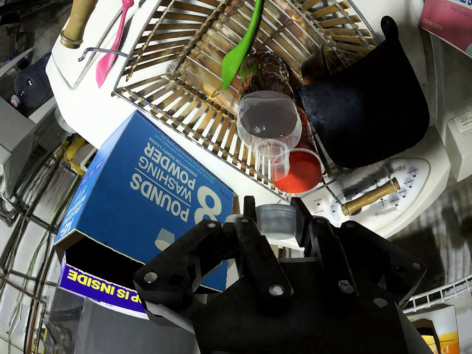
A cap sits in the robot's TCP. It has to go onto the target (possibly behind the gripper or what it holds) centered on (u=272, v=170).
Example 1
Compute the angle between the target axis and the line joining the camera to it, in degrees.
48.7
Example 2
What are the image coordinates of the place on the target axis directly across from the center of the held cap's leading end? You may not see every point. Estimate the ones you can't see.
(273, 205)
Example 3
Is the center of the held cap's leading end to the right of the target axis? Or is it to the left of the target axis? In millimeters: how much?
0.4 mm right
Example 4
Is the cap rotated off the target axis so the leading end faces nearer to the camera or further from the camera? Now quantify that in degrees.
13.9 degrees nearer
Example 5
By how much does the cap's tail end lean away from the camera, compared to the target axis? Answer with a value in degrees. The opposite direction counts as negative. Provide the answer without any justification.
+13.9
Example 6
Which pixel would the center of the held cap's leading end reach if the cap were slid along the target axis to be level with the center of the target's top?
(273, 176)
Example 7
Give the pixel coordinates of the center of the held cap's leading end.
(274, 210)
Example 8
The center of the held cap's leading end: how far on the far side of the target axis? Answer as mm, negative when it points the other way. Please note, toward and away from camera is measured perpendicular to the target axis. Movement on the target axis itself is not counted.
+7.1
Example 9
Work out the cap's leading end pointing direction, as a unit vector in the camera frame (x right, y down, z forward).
[0.05, -0.90, 0.43]
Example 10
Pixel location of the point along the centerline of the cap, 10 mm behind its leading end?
(274, 224)
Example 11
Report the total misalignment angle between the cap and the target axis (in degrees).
13.9
